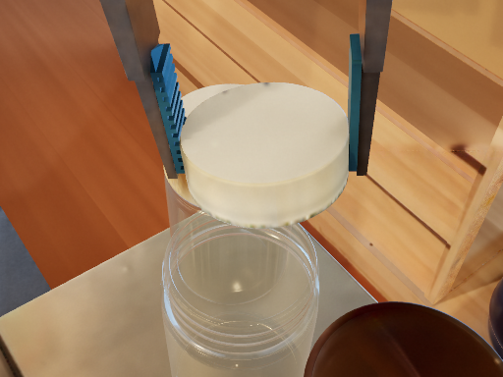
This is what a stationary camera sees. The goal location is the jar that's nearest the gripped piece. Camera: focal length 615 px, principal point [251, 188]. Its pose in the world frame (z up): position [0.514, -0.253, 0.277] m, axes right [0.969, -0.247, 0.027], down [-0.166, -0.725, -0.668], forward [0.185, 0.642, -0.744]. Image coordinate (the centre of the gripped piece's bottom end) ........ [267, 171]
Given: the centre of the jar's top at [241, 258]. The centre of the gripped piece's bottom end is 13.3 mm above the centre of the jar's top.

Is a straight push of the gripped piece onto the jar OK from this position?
Not yet. Swing the gripped piece's rear end 7° to the right and 6° nearer to the camera, pivoting on its leading end. Shift the gripped piece 8.1 mm to the left and 31.6 mm nearer to the camera. Then push it straight on.
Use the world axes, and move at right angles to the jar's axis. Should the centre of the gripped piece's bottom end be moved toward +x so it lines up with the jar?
No
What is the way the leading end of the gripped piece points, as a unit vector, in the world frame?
[0.08, -0.13, -0.99]
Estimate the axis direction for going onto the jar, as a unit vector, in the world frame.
[0.00, 0.00, -1.00]
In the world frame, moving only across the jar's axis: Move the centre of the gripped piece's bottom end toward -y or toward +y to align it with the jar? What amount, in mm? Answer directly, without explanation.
-y, 27.9 mm
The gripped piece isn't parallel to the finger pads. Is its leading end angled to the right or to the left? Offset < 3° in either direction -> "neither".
neither
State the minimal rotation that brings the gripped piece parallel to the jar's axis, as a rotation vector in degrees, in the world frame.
[7, 5, 0]
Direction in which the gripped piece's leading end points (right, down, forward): [0.09, 0.74, 0.67]
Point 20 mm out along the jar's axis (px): [242, 224]
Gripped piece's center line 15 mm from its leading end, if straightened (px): [269, 142]
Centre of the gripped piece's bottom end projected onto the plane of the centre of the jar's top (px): [265, 194]
